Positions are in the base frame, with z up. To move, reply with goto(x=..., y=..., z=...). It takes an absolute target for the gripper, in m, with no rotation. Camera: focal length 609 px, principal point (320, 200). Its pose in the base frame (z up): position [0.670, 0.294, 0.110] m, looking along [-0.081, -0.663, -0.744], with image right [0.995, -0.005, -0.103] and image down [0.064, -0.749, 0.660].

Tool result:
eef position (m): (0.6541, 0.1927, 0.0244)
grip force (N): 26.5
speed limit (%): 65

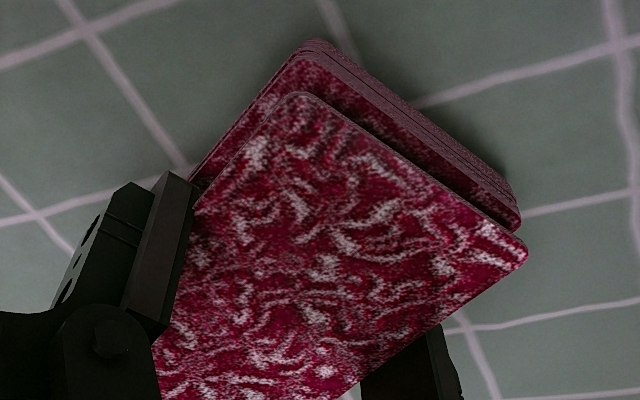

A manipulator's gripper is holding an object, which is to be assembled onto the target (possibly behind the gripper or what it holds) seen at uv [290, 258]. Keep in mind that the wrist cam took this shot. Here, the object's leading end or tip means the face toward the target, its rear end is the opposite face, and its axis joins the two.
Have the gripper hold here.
goto(x=0.6541, y=0.1927, z=0.0244)
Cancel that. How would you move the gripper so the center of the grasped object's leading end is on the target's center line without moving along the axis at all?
goto(x=0.6540, y=0.1928, z=0.0244)
